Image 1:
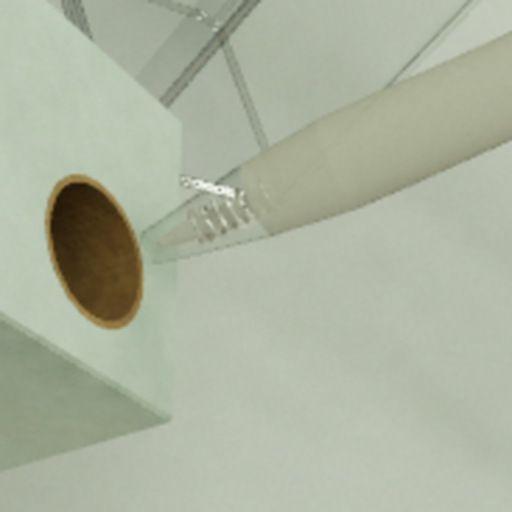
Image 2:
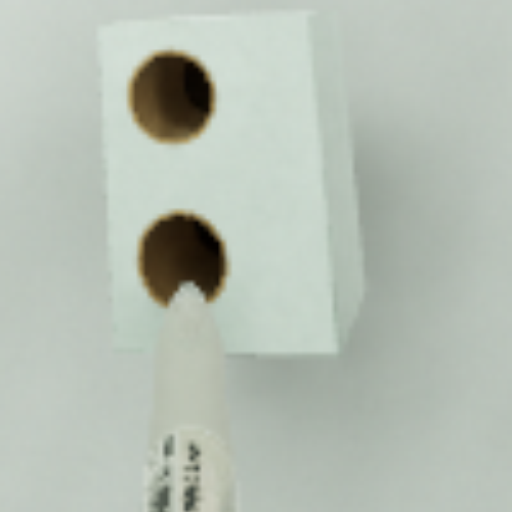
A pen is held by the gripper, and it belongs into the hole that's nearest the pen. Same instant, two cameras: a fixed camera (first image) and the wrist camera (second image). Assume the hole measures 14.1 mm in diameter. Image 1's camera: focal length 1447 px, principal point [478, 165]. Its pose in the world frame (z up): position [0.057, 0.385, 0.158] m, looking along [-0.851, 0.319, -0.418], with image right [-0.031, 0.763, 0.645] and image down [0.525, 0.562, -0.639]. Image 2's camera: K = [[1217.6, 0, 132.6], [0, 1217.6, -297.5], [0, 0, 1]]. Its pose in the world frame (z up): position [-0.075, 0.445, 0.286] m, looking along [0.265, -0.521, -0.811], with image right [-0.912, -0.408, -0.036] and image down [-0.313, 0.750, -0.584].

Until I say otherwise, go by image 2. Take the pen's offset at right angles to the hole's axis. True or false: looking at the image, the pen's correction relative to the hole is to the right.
False
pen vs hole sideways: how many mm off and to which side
1.8 mm, right
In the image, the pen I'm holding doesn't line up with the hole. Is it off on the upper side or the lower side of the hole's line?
lower
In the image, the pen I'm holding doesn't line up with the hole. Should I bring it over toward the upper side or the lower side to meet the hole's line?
upper
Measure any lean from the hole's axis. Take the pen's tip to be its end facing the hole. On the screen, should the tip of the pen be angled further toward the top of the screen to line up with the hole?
No
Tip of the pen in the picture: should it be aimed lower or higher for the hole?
lower
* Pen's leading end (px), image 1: [147, 249]
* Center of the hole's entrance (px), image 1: [96, 251]
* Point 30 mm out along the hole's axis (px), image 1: [369, 159]
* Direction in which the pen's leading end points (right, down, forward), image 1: [-0.91, 0.40, 0.06]
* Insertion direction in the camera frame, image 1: [-0.91, 0.30, 0.29]
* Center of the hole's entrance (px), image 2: [182, 261]
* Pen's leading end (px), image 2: [189, 294]
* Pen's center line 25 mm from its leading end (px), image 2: [189, 359]
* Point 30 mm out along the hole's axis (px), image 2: [133, 306]
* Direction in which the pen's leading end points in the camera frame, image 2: [0.04, 0.11, 0.99]
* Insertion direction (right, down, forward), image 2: [0.27, 0.22, 0.94]
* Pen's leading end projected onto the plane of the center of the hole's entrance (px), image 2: [193, 290]
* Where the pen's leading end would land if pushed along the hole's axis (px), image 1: [123, 257]
